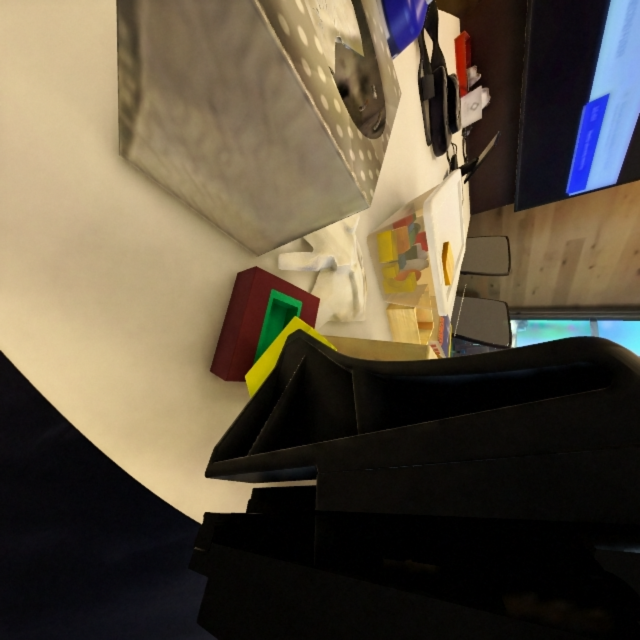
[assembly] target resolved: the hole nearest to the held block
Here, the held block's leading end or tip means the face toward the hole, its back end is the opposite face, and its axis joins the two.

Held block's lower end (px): [283, 354]
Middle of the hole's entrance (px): [279, 333]
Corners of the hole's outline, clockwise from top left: [273, 297], [298, 307], [285, 366], [257, 364]
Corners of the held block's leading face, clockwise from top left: [294, 315], [318, 335], [273, 390], [244, 376]
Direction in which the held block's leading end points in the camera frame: [-0.48, -0.28, 0.83]
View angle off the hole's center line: 35 degrees
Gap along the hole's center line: 25.0 mm
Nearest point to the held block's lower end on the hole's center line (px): [296, 335]
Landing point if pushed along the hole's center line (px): [267, 350]

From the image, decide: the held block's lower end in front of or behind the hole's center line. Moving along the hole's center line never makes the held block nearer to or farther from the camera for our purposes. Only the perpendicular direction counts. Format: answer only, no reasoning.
In front

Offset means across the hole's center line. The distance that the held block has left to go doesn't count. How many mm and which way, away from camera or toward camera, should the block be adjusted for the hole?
9.7 mm away from the camera.

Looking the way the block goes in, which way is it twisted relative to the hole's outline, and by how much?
Clockwise, 19°

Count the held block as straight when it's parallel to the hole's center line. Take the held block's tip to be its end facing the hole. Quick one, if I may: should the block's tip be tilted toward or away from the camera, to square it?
Toward

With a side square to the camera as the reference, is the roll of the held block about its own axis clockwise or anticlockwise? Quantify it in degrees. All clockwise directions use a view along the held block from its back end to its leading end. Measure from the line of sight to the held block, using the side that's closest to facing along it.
Anticlockwise, 17 degrees
